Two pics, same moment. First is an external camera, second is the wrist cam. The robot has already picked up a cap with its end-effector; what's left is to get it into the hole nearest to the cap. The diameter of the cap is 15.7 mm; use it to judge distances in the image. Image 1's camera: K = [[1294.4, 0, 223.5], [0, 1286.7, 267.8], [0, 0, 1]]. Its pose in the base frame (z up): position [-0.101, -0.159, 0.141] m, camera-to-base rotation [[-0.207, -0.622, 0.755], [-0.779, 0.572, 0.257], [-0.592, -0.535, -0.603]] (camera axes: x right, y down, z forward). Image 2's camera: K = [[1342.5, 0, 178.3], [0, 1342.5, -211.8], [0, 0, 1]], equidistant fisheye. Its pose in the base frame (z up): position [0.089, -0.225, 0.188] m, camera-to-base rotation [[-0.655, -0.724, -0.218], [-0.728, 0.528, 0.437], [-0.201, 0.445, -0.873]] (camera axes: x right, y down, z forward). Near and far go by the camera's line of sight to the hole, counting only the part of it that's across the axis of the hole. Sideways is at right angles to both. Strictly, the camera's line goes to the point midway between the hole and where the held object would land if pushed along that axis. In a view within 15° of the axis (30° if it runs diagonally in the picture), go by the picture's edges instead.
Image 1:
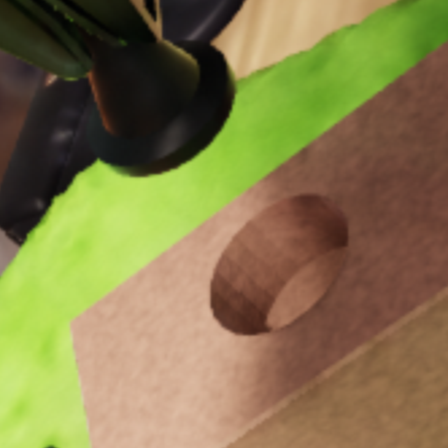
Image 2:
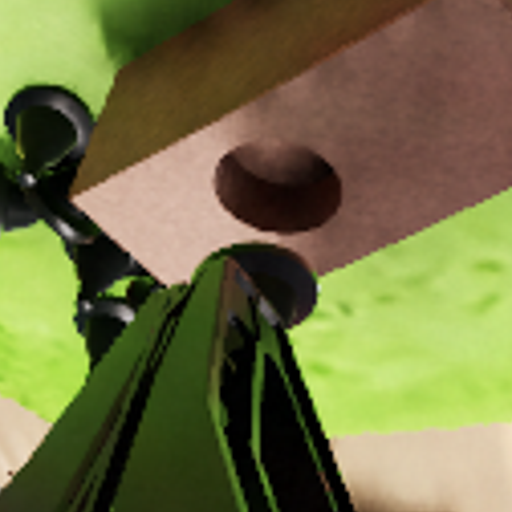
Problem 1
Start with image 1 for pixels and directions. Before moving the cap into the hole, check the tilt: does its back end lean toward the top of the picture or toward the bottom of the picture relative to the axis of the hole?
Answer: Up
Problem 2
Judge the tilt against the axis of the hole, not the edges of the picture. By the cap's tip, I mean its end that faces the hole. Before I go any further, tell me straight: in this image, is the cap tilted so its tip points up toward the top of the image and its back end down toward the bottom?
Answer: No
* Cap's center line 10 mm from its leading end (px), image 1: (116, 51)
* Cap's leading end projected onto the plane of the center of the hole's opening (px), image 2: (278, 169)
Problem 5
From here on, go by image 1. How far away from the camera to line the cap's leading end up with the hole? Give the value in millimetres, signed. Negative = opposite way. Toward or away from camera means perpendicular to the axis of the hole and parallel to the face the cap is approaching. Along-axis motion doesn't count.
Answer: -1.9
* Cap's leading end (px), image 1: (170, 119)
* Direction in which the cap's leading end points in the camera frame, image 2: [0.05, -0.44, 0.90]
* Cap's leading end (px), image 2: (254, 280)
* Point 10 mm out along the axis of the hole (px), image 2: (266, 240)
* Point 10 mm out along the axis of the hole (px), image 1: (221, 210)
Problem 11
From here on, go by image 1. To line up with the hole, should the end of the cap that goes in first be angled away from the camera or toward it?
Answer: toward
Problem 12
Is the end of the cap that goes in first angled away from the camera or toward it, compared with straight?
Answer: away
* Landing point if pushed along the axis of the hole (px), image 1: (288, 234)
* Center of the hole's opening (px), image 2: (277, 188)
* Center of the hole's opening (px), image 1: (276, 263)
